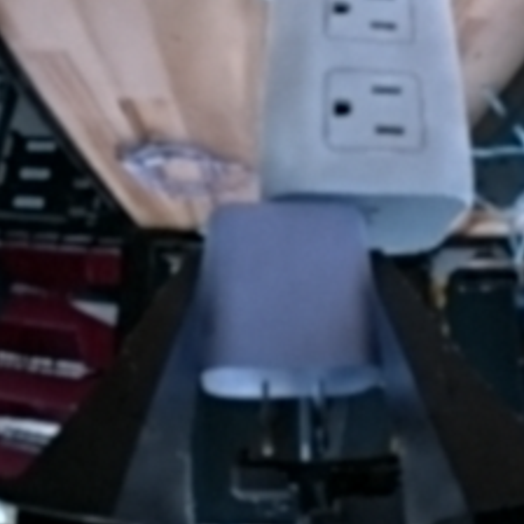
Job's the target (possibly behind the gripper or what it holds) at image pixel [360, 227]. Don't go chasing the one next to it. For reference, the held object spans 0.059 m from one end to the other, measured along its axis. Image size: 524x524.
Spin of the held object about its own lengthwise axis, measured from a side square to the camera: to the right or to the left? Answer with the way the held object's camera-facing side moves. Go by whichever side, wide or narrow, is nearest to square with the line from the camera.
Right
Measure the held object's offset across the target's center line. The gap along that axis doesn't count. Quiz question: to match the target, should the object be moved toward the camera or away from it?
Away from it
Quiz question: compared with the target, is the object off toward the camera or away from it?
Toward it
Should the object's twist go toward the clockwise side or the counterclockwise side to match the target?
counterclockwise
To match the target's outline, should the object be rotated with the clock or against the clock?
against
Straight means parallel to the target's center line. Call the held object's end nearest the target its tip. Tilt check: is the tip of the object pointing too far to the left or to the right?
left
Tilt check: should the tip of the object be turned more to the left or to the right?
right
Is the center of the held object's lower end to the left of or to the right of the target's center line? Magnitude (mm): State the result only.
21.9 mm left
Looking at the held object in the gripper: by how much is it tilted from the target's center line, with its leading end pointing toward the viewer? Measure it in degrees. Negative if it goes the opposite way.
-14
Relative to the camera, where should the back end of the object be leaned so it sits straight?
Away from the camera
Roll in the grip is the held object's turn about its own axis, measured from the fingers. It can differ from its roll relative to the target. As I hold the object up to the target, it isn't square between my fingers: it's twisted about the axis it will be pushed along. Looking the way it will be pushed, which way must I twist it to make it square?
Counterclockwise
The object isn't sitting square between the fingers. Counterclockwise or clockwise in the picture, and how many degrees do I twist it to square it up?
Counterclockwise, 7°
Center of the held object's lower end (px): [284, 229]
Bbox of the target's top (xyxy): [255, 188, 486, 252]
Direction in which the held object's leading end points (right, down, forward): [-0.10, -0.79, 0.61]
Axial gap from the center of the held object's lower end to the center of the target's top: 6.0 mm
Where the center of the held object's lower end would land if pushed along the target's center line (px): [284, 209]
